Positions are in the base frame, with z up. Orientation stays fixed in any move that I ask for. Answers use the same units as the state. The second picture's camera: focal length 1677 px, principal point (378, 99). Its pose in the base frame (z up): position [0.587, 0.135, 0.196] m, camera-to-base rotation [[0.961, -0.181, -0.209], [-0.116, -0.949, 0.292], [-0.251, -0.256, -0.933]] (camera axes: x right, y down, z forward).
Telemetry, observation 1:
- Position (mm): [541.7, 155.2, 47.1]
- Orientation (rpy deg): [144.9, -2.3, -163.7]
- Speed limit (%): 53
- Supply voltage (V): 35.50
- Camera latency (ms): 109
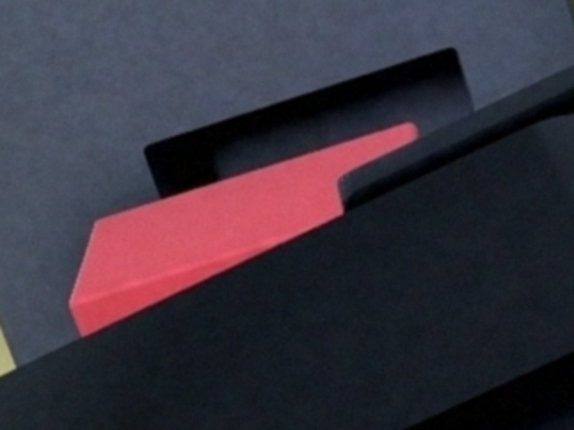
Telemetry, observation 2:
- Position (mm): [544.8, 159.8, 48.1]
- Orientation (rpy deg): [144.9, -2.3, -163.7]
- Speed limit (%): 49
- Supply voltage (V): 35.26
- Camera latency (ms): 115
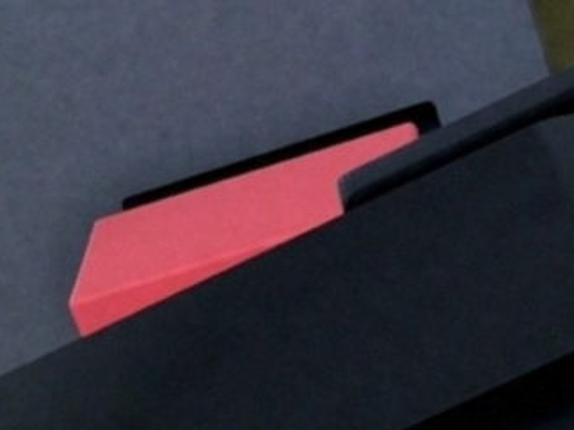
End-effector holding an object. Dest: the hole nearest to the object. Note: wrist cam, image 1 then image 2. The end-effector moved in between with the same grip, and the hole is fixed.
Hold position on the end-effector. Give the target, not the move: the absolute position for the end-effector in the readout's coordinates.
[544.8, 159.8, 48.1]

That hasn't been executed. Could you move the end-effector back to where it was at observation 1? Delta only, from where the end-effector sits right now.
[-3.1, -4.6, -1.0]
